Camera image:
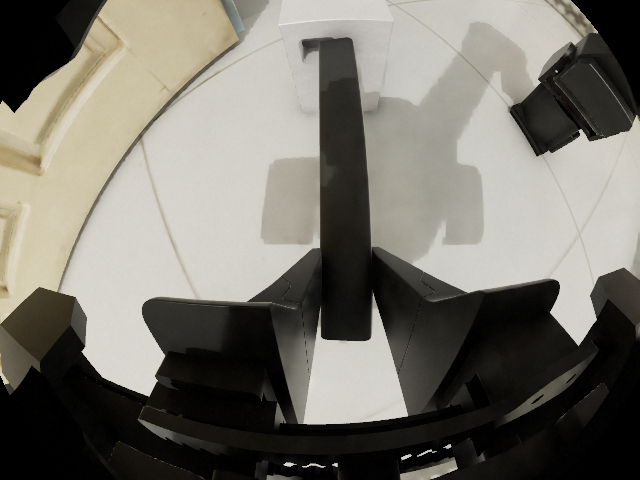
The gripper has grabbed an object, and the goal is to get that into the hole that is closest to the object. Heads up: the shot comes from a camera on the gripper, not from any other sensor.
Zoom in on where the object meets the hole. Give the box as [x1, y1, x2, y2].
[280, 0, 440, 160]
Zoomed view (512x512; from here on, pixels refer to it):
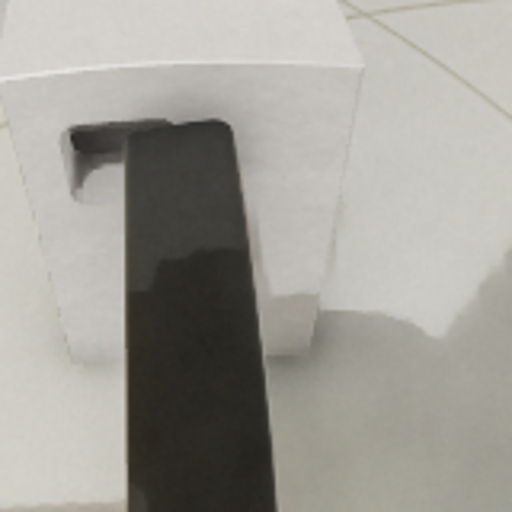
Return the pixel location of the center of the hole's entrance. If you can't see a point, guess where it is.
[122, 163]
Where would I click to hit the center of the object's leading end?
[184, 161]
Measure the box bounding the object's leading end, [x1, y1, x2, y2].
[119, 115, 244, 204]
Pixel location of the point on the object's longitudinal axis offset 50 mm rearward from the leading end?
[197, 330]
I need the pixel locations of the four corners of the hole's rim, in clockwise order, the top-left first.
[55, 127], [178, 117], [181, 199], [72, 206]
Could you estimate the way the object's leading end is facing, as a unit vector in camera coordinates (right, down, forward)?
[-0.01, -0.99, 0.11]
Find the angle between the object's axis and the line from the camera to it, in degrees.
38.4 deg
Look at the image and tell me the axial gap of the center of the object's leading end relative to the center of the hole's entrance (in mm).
2.9 mm
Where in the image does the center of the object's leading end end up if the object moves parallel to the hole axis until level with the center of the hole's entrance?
[184, 153]
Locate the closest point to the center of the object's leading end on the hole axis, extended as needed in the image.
[122, 171]
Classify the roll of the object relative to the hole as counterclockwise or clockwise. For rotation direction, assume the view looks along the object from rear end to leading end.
Counterclockwise
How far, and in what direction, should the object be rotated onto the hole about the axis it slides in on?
9.2 degrees clockwise
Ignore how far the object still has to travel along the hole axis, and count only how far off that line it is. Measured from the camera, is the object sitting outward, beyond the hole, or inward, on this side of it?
Inward
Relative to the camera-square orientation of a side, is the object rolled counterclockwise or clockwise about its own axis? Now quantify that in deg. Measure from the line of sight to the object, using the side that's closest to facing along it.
Counterclockwise, 7.2 deg
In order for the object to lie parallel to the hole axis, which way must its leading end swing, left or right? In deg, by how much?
Left, 0.9 deg
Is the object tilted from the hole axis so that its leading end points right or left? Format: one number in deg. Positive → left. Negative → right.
-0.9
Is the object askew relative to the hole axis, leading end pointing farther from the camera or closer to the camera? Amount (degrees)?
Farther, 0.8 deg
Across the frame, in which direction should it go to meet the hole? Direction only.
left
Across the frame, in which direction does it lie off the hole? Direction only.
right
